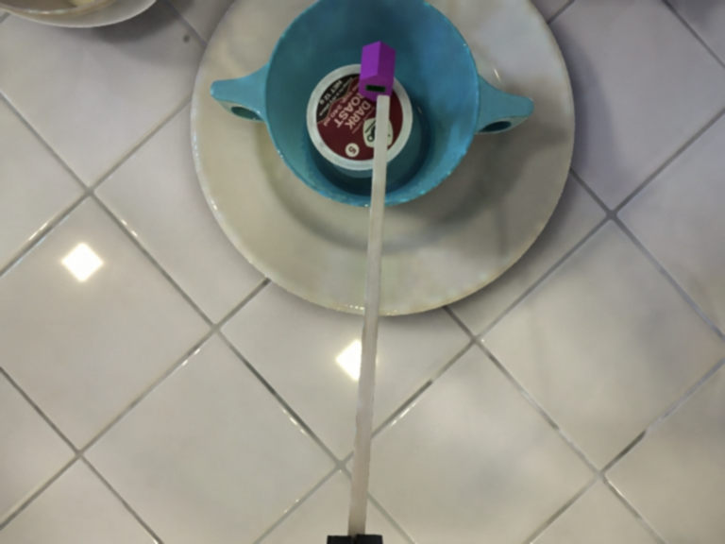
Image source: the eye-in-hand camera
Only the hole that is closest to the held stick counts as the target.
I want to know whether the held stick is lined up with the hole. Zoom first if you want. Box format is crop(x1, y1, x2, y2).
crop(340, 50, 440, 150)
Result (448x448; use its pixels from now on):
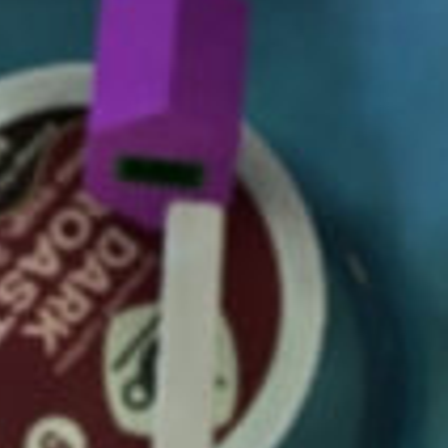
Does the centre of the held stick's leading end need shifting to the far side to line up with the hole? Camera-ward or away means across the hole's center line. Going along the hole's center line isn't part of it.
yes
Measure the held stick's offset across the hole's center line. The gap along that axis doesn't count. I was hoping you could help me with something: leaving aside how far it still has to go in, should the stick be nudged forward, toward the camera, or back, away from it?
back
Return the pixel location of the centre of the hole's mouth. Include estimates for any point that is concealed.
[159, 172]
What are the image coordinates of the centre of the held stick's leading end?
[195, 207]
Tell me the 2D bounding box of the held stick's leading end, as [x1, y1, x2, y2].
[167, 199, 224, 215]
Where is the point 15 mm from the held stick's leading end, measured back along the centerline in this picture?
[186, 354]
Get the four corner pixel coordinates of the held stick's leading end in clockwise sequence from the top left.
[168, 199], [224, 205], [223, 215], [167, 209]
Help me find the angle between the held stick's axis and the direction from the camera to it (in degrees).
50
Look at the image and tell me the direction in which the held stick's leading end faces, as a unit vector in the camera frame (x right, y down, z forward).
[0.07, -0.95, 0.32]
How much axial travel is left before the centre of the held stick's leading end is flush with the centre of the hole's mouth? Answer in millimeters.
5 mm
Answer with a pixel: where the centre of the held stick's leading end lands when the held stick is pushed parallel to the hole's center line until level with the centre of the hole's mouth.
[199, 161]
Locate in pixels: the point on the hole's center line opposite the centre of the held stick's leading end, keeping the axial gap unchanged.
[155, 217]
